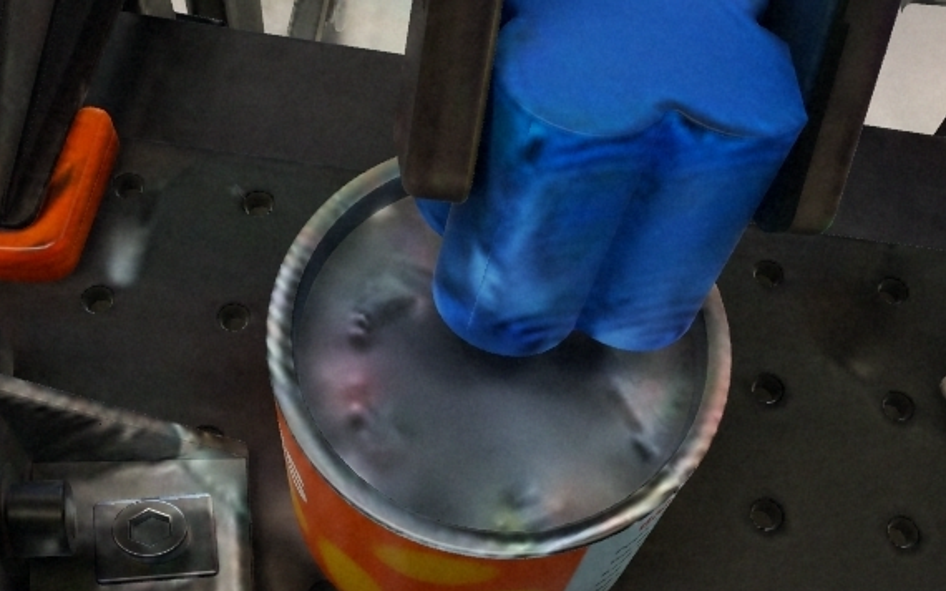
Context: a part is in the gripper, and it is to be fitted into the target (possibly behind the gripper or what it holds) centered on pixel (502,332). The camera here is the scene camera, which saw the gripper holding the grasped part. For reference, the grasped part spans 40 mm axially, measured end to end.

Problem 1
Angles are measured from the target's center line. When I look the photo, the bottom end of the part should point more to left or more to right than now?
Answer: right
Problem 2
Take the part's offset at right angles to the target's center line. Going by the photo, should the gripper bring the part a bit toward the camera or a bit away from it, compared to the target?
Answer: A bit toward the camera, 12 mm.
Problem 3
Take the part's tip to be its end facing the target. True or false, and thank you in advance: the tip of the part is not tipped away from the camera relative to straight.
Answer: True
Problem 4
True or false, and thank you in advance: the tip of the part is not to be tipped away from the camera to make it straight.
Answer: False
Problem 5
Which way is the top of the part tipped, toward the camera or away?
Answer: away
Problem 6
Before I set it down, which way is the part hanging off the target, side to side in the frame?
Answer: Right
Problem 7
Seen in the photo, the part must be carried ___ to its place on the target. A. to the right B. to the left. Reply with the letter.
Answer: B
